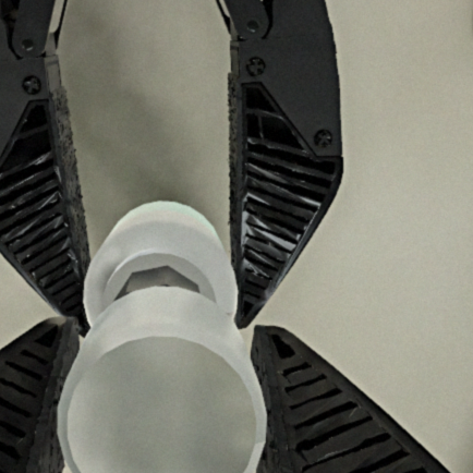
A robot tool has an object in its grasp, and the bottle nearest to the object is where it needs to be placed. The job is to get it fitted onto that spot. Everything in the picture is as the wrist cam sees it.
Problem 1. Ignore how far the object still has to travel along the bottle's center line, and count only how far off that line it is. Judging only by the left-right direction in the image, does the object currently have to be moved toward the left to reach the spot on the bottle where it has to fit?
Yes
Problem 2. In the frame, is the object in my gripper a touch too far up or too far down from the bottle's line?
up
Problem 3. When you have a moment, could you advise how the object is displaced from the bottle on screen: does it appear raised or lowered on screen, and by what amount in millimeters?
Raised, 3 mm
